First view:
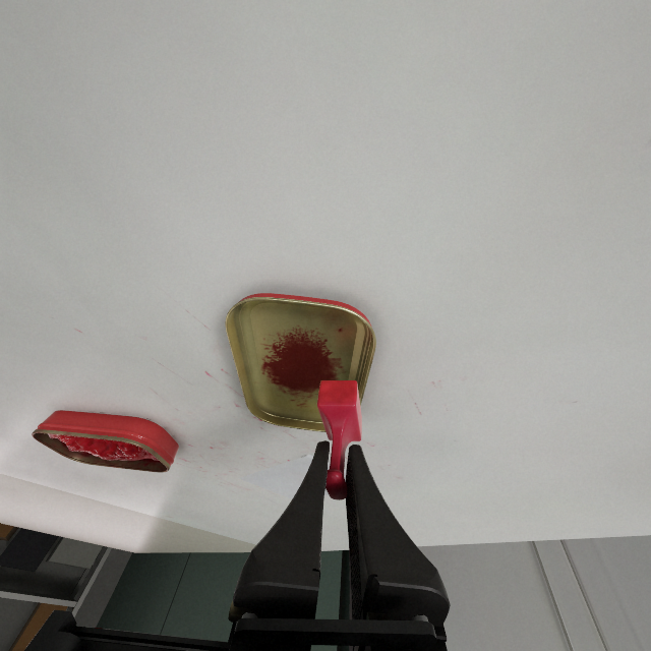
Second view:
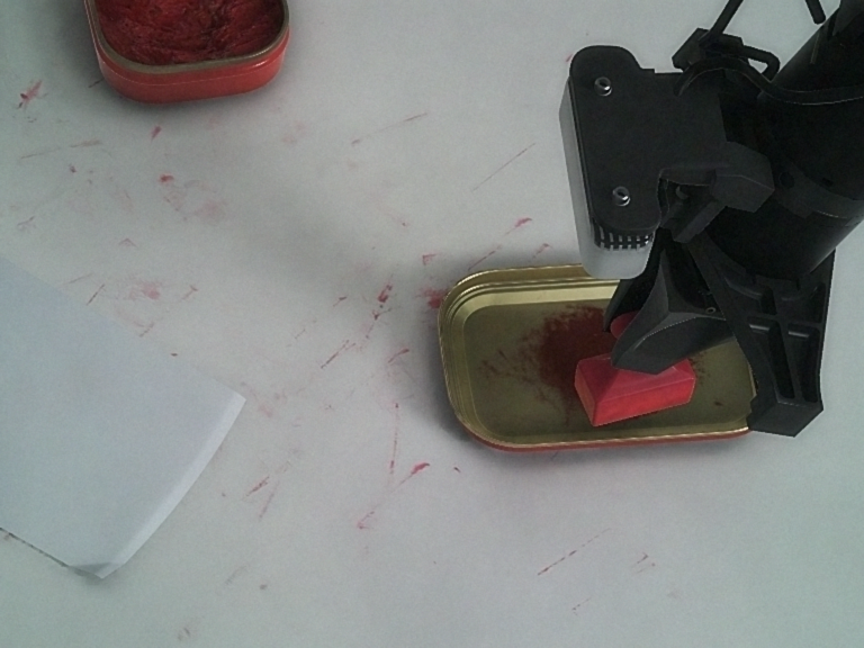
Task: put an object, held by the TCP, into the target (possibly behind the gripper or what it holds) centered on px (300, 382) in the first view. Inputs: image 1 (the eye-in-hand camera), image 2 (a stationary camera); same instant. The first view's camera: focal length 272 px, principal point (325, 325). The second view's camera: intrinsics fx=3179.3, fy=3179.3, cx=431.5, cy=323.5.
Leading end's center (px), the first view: (342, 399)
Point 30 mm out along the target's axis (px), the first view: (290, 424)
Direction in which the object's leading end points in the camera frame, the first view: [0.11, -0.68, 0.73]
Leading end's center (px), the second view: (631, 393)
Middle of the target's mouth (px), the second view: (610, 349)
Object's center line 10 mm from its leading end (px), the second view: (635, 378)
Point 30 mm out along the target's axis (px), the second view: (619, 305)
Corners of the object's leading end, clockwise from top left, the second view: (573, 384), (670, 359), (690, 402), (592, 427)
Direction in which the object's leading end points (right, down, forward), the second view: [-0.07, 0.57, 0.82]
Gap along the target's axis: 10.7 mm
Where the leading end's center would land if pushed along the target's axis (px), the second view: (628, 408)
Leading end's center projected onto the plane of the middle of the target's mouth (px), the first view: (343, 385)
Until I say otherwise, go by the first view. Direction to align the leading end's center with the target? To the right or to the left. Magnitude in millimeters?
Left, 28.6 mm
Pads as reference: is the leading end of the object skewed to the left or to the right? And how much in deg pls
Right, 2 deg
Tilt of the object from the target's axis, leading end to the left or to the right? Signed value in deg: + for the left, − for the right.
0
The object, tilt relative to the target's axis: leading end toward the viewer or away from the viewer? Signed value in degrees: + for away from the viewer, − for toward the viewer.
0
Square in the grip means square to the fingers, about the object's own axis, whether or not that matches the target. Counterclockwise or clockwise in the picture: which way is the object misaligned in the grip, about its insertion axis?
counterclockwise
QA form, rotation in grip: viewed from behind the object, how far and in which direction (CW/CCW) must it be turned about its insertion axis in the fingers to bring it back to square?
12° CW
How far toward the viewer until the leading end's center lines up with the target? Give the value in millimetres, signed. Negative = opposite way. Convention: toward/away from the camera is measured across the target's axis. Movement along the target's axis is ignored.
-3.9
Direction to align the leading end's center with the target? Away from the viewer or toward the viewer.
Away
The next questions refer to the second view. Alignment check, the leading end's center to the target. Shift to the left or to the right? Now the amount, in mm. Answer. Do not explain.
Left, 11.9 mm
